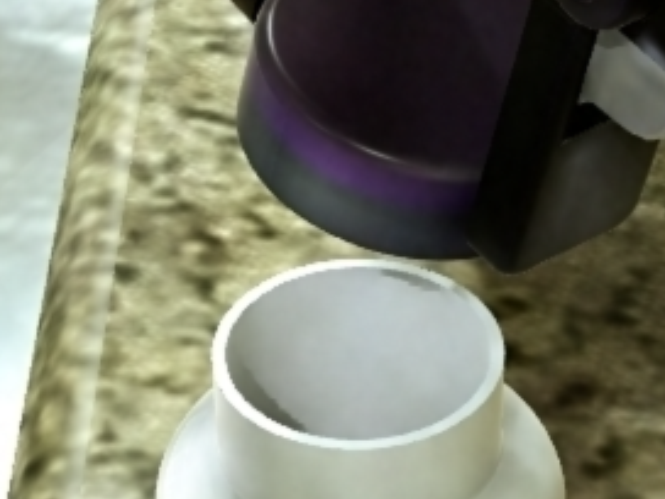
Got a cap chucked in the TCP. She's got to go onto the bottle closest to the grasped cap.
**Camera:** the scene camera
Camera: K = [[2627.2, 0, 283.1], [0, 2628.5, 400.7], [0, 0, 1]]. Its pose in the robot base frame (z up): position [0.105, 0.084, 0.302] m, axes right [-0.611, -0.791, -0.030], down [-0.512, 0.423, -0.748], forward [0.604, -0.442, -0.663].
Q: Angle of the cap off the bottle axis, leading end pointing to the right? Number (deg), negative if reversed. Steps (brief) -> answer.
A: Leading end at (404, 143)
10 mm back along its center line: (423, 76)
If it were straight, that would be at (404, 70)
The difference has a component of 18.8 px to the right
At about 8.91 px/mm, that's 18.8 / 8.91 = 2.1 mm
Its back end leans asin(2.1 / 10) = 12° that way, so its leading end points to the left
Final answer: -12
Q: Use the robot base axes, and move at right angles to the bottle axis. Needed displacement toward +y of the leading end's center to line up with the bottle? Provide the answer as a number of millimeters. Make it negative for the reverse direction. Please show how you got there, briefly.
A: Move to the right ≈ -5.5 mm, along [-0.63, -0.78, 0.00]
Move away from the viewer ≈ -13.5 mm, along [0.78, -0.63, 0.00]
y: -5.5 × -0.78 + -13.5 × -0.63 = 12.8 mm
Final answer: 12.8
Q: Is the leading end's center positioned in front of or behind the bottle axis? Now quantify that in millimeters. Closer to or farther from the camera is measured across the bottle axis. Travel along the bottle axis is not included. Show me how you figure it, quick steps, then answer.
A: Leading end at (404, 143), bottle at (357, 350)
Gap along the axis ≈ 19.7 mm
Pushed straight on, it lands at (404, 276)
Its miss has a component of 73.0 px away from the viewer
Scale that way ≈ 5.41 px/mm
Offset = 73.0 / 5.41 = 13.5 mm
Final answer: behind, 13.5 mm
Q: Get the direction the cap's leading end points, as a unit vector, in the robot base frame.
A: [0.20, 0.11, -0.97]
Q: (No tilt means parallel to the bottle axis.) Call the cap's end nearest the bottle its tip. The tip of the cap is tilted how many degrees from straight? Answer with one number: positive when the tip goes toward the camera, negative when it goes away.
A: -5°
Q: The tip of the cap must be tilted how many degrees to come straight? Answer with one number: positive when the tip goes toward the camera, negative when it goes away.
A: +5°
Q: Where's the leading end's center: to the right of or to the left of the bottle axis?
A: right
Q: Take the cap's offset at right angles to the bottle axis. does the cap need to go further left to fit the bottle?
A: yes
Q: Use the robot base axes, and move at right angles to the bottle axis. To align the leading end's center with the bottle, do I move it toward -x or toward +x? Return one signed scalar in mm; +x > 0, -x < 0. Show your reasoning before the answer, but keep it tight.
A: Move to the right ≈ -5.5 mm, along [-0.63, -0.78, 0.00]
Move away from the viewer ≈ -13.5 mm, along [0.78, -0.63, 0.00]
x: -5.5 × -0.63 + -13.5 × 0.78 = -7.1 mm
Final answer: -7.1
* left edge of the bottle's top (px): (210, 351)
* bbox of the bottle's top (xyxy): [211, 258, 504, 449]
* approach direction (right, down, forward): [0.03, 0.75, 0.66]
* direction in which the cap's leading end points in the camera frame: [-0.18, 0.68, 0.72]
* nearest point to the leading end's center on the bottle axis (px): (355, 215)
